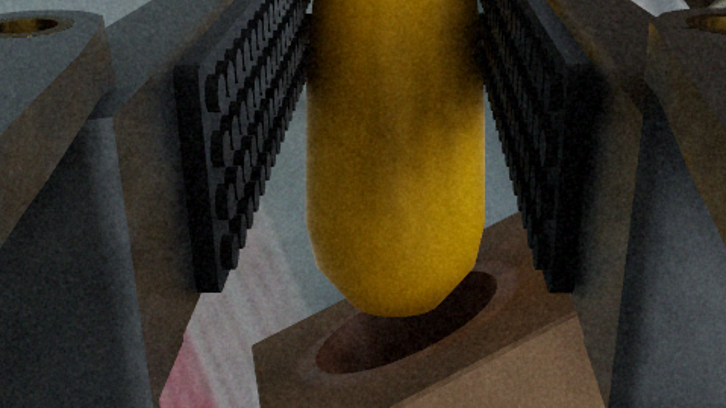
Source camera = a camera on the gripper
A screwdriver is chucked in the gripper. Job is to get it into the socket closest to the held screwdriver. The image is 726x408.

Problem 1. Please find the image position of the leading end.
(395, 301)

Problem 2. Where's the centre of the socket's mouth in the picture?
(405, 319)

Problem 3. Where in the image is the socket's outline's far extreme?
(393, 293)

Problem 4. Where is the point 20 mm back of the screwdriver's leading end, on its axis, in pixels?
(394, 181)

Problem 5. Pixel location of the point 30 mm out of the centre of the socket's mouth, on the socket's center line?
(330, 158)

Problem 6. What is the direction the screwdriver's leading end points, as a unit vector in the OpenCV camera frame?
[0.02, 0.98, 0.21]

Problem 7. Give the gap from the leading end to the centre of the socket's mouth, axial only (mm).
4.7

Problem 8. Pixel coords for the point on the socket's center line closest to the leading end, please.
(394, 294)

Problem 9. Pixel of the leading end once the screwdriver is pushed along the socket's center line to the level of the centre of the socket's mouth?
(407, 326)

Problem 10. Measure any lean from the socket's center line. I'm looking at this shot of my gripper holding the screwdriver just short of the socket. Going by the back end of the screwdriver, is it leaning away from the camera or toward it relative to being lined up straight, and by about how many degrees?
Toward the camera, 5°

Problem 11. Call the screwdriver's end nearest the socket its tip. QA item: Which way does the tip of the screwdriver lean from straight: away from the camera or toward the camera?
The tip leans 5° away from the camera.

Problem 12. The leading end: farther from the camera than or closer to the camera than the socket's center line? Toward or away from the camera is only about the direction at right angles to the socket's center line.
Closer

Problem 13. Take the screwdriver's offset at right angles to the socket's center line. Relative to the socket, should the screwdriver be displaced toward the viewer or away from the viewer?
Away from the viewer

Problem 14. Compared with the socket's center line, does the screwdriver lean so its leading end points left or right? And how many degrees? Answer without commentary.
23° left

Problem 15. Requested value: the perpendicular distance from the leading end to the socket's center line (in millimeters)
4.1
